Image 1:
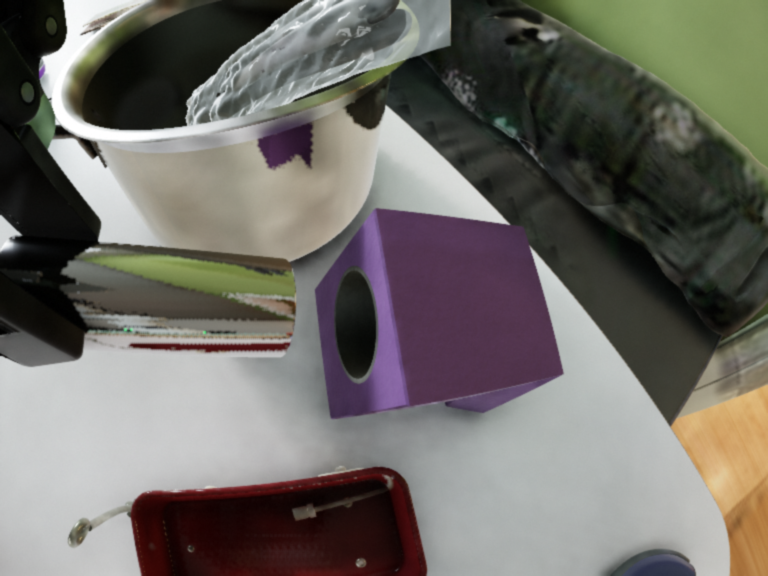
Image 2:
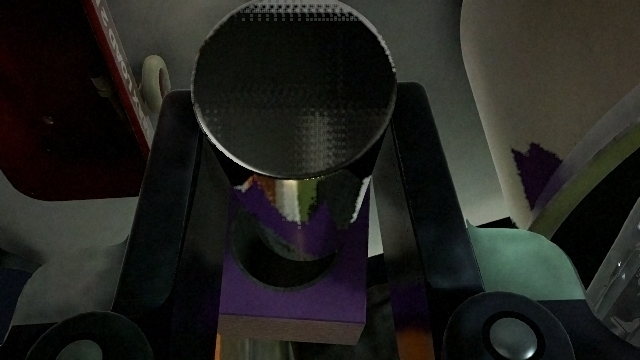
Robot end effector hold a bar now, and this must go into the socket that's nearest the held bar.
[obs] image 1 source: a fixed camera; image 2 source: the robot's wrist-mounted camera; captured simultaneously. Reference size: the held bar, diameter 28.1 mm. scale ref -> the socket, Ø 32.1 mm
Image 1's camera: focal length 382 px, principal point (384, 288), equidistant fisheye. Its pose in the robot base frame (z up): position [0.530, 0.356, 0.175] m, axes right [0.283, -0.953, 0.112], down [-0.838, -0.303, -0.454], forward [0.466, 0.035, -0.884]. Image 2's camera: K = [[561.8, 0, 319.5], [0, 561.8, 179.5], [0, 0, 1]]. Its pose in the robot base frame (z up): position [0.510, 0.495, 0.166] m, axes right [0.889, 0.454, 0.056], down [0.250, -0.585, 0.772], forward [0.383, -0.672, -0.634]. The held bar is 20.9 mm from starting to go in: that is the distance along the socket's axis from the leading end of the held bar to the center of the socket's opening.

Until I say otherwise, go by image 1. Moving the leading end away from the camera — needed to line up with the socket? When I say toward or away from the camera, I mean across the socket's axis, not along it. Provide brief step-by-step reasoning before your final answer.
Image 1: leading end at (280, 307), socket at (353, 324)
Image 2: leading end at (304, 209), socket at (286, 234)
Let g be the gap along the axis, d the offset away from image 1's camera, and s the offset downward in image 1
s ≈ -5.4 mm
In image 1 it looks 20.5 mm out along the axis: 0.93 g + 0.37 d + 0.01 s = 20.5
In image 2 it looks 5.6 mm out along the axis: 0.3 g + 0.79 d + 0.53 s = 5.6
Solving: g = 21.0 mm, d = 2.7 mm
Answer: No
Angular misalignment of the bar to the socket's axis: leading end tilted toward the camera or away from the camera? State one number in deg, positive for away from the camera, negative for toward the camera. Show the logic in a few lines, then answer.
Leading end at (280, 307)
50 mm back along its center line: (104, 296)
If it were straight, that would be at (107, 308)
The difference has a component of 4.8 px toward the camera
At about 0.94 px/mm, that's 4.8 / 0.94 = 5.1 mm
Its back end leans asin(5.1 / 50) = 6° that way, so its leading end points away from the camera
Answer: 6
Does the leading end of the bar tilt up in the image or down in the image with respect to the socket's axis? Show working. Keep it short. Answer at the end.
Leading end at (280, 307)
50 mm back along its center line: (104, 296)
If it were straight, that would be at (107, 308)
The difference has a component of 11.1 px up in the image
At about 3.81 px/mm, that's 11.1 / 3.81 = 2.9 mm
Its back end leans asin(2.9 / 50) = 3° that way, so its leading end points down in the image
Answer: Down
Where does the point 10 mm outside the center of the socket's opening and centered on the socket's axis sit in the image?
(320, 325)
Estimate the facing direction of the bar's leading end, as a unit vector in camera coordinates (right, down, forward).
[0.85, 0.07, 0.53]
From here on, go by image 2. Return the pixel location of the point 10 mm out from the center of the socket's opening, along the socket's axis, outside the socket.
(284, 224)
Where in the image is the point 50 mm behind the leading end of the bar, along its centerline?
(299, 148)
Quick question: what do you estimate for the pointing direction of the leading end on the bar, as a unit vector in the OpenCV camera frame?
[-0.01, 0.27, 0.96]
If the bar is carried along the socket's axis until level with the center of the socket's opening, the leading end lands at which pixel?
(306, 232)
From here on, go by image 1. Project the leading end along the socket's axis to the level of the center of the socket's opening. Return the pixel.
(349, 306)
